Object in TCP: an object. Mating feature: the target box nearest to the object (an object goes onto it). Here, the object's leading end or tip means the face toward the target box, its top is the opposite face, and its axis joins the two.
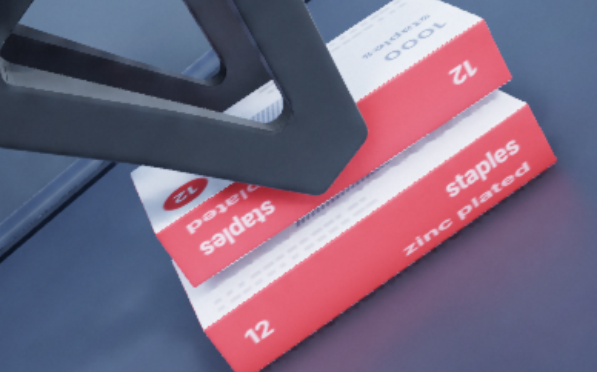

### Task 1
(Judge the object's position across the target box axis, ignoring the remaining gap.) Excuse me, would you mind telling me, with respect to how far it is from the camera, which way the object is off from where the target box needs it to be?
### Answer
Too far from the camera
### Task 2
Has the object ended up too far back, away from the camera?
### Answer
Yes
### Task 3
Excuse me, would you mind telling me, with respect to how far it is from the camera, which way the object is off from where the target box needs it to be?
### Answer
Too far from the camera
